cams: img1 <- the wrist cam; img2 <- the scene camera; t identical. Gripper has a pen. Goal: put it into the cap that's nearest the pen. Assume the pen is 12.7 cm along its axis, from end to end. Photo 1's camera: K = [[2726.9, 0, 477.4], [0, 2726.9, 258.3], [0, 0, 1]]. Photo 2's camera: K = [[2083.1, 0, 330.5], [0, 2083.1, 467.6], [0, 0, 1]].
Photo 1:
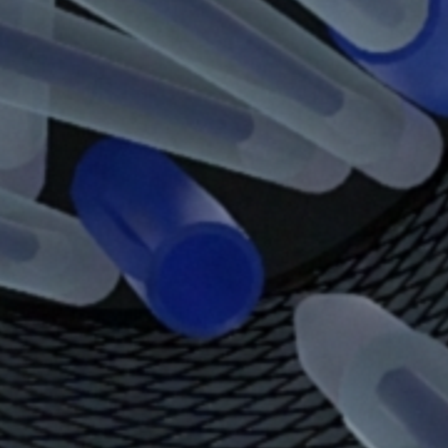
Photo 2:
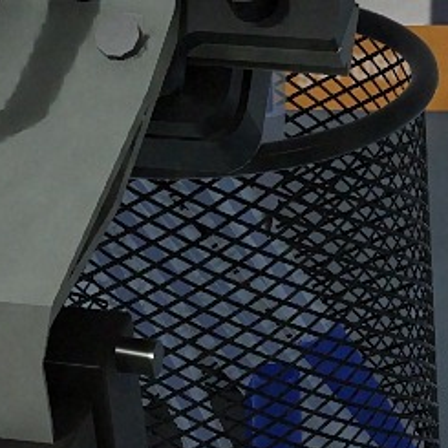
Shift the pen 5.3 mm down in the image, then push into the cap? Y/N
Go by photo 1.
Yes. It's already straight, so go ahead.
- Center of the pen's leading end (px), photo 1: [294, 297]
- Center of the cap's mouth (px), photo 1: [205, 280]
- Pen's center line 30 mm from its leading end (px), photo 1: [424, 413]
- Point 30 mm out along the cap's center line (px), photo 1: [293, 388]
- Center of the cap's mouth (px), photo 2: [275, 373]
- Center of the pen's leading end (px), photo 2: [268, 236]
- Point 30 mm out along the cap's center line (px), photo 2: [270, 230]
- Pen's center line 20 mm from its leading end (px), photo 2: [266, 136]
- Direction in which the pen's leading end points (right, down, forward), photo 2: [0.00, 0.87, 0.49]
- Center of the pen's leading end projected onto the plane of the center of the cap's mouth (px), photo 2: [273, 360]
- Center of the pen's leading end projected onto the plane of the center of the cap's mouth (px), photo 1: [217, 213]
